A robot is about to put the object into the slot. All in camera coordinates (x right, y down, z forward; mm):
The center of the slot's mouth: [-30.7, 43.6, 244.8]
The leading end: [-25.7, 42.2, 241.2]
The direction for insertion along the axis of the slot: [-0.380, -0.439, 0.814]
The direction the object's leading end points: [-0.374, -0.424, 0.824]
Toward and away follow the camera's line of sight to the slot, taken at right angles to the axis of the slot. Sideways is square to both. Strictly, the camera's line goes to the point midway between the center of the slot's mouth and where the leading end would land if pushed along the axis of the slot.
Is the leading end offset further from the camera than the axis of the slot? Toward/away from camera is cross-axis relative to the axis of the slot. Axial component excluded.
No

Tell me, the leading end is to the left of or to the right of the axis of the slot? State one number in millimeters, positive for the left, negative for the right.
-4.4

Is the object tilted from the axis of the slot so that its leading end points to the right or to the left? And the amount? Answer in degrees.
0.0°

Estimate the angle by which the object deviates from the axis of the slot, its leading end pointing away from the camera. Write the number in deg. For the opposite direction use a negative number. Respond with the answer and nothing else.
1.1
